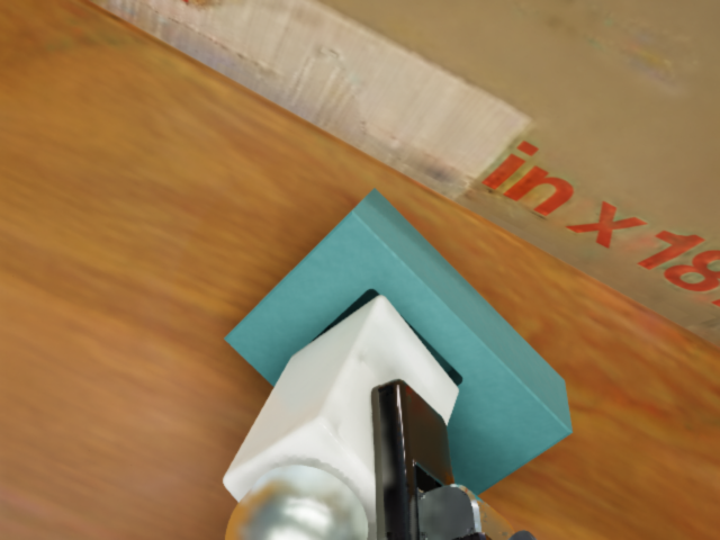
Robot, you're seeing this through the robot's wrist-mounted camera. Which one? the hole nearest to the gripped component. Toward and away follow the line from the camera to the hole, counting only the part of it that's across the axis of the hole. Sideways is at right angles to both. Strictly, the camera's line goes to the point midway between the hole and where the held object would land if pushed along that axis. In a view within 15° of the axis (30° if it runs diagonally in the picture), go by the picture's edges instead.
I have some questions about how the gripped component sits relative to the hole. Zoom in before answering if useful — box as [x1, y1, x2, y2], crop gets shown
[90, 100, 530, 540]
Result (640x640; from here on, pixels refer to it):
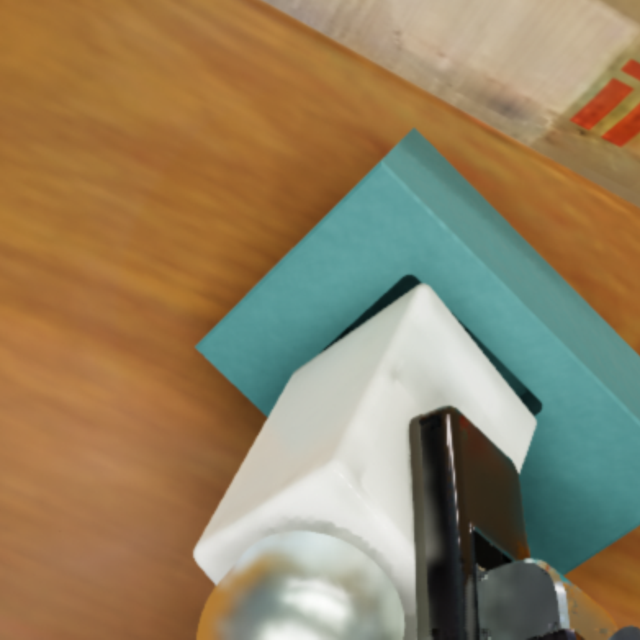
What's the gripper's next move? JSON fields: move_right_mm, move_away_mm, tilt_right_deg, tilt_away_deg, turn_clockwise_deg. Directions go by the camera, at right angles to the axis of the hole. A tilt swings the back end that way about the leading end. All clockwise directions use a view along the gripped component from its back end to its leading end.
{"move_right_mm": -0.2, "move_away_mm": 0.1, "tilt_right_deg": 1, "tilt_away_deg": 1, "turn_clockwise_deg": -7}
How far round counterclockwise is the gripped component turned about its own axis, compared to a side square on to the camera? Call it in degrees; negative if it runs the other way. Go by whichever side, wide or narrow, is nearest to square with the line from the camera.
-29
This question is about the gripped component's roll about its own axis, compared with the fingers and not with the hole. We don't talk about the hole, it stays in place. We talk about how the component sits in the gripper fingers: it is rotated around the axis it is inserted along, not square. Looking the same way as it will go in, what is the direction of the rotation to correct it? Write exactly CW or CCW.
CW
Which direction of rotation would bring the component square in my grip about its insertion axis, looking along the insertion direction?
Clockwise
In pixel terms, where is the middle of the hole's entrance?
(412, 395)
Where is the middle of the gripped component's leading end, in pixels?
(412, 396)
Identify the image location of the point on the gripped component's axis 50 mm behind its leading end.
(339, 557)
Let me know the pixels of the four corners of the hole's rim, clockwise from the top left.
(285, 384), (409, 270), (546, 407), (414, 508)
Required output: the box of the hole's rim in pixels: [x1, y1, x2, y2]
[285, 270, 546, 508]
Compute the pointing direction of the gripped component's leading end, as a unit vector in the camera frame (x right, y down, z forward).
[0.23, -0.31, 0.92]
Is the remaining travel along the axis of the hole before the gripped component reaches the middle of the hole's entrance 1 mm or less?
Yes
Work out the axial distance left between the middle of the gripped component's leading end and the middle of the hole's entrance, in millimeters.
0.6 mm
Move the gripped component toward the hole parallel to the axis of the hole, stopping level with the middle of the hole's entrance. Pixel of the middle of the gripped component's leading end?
(413, 395)
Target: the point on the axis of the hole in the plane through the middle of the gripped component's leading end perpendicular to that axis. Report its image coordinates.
(411, 396)
